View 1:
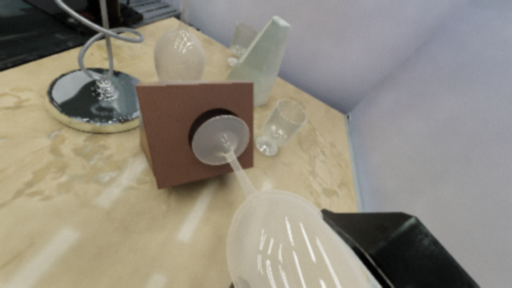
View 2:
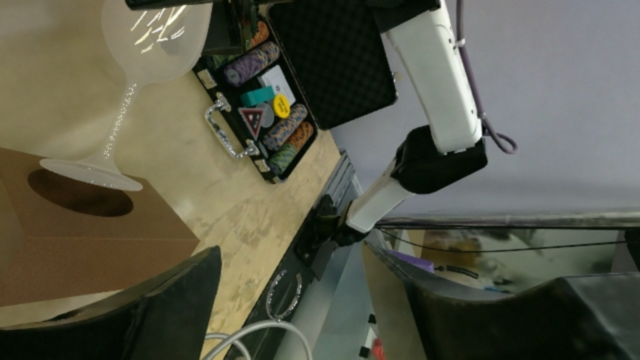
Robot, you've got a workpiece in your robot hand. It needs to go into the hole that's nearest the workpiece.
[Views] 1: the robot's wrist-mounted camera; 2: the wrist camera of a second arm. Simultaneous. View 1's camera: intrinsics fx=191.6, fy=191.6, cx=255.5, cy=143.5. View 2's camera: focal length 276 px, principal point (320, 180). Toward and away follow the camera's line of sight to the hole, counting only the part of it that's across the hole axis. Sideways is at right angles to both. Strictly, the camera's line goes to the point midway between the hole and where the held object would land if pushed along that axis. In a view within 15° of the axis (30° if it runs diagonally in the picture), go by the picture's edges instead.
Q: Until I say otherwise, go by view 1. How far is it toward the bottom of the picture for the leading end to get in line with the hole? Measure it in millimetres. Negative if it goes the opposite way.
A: 0.0
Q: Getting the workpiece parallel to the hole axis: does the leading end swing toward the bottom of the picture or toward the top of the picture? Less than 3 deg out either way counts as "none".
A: Down
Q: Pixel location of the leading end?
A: (222, 140)
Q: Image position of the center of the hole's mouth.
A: (218, 137)
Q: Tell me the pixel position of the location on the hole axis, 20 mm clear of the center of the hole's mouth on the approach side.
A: (223, 142)
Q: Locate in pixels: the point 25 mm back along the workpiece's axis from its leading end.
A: (228, 152)
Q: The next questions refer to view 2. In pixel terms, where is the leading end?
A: (95, 177)
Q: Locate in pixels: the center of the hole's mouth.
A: (86, 192)
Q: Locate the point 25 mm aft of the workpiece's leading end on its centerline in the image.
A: (106, 150)
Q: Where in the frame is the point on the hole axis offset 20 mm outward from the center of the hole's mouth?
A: (97, 172)
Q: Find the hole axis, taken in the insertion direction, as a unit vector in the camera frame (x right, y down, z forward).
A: [-0.55, 0.83, 0.06]
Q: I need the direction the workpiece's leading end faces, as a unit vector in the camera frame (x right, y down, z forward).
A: [-0.34, 0.94, -0.07]
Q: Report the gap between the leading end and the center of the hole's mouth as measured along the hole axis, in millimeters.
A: 15.2
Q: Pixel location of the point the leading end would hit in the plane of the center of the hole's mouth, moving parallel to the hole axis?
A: (86, 192)
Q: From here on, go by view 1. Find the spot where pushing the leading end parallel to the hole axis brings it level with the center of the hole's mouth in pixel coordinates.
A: (218, 137)
